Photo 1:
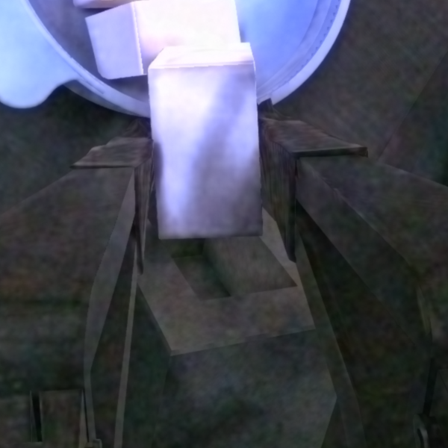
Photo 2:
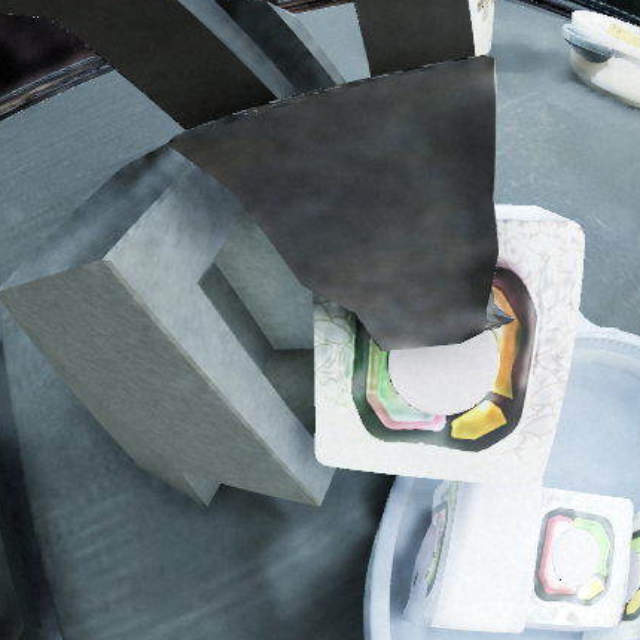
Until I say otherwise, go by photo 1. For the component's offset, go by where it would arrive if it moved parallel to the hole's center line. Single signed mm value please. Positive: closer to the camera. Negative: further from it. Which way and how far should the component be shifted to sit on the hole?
2
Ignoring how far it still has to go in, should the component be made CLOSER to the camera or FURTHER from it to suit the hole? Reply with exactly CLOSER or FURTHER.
CLOSER
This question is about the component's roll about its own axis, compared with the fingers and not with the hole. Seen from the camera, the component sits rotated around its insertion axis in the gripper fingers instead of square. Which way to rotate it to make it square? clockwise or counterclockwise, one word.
counterclockwise
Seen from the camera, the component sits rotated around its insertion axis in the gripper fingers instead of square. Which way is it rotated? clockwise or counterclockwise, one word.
clockwise
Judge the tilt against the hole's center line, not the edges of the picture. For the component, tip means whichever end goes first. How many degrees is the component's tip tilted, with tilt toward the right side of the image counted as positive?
15°
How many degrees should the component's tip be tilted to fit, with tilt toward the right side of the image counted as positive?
-15°
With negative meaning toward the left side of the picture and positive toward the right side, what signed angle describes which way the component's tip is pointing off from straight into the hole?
+15°
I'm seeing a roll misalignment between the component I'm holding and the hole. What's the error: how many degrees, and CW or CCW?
28° CW
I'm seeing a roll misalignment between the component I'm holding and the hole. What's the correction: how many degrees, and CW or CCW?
28° CCW
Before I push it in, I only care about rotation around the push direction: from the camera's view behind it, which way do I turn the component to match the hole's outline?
Counterclockwise
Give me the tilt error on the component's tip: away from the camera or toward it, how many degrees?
Toward the camera, 10°
